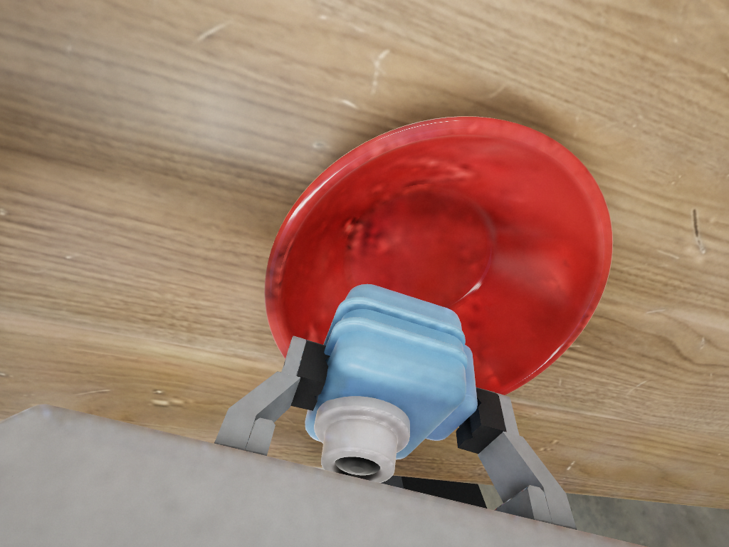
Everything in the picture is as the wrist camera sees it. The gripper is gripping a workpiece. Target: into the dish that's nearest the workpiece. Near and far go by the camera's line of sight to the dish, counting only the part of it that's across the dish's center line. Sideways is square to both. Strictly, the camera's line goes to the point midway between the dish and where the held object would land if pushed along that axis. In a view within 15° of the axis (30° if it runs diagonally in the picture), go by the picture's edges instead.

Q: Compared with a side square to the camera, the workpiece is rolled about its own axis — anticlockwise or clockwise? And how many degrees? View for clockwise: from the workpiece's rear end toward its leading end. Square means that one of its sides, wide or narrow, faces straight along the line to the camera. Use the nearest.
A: 16.5 deg clockwise
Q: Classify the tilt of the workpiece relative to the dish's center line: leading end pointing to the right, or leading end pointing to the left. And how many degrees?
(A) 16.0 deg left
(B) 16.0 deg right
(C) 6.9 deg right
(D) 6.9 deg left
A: B
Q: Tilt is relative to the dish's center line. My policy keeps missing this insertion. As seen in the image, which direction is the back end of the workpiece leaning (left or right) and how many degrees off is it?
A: Left, 16.0 degrees
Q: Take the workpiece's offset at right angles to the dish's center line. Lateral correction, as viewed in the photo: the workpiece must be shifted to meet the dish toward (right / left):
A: Right
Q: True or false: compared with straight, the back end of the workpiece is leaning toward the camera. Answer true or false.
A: false
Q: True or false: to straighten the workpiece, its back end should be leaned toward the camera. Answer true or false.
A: true
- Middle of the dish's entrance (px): [443, 301]
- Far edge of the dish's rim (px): [475, 402]
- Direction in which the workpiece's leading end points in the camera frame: [0.11, -0.67, 0.74]
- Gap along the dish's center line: 24 mm
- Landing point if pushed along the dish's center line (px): [376, 306]
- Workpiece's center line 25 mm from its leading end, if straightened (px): [395, 383]
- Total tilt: 17.4 deg
